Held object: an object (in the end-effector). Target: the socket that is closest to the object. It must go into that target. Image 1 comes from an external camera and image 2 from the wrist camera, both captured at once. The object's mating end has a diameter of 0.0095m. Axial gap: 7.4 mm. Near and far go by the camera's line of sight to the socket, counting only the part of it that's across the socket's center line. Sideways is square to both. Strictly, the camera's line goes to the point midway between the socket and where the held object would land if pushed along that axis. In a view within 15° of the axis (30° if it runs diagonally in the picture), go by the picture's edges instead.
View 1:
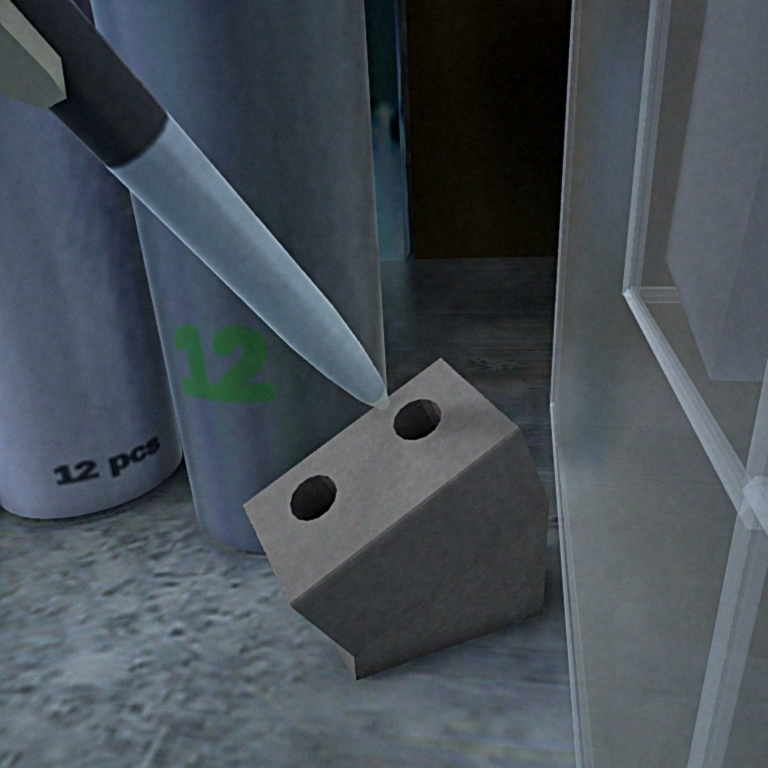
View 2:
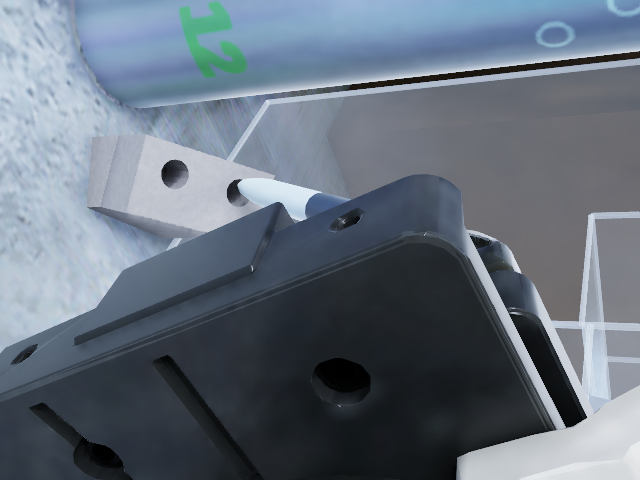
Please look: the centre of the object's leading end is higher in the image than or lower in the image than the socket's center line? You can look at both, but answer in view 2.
Higher

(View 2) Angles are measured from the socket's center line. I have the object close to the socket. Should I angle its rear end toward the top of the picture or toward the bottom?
Top

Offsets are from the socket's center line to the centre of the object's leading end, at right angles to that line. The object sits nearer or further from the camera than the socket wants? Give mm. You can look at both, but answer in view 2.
Nearer, 4 mm.

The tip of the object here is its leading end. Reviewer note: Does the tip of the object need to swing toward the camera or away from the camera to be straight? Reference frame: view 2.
The tip needs to swing 8° toward the camera.

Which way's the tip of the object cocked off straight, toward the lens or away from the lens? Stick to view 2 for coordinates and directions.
Away
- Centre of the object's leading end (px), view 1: [384, 404]
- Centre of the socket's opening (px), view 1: [417, 419]
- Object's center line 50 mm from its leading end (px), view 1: [244, 254]
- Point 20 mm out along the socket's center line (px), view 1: [383, 360]
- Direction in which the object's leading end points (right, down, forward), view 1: [0.44, 0.49, 0.75]
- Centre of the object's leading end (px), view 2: [240, 185]
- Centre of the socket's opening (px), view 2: [239, 193]
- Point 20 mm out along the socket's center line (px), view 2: [263, 196]
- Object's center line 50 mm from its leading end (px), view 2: [291, 200]
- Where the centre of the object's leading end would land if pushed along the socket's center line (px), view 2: [231, 184]
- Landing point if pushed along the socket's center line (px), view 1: [396, 424]

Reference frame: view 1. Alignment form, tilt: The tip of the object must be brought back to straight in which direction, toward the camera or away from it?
The tip must be brought back 6° toward the camera.
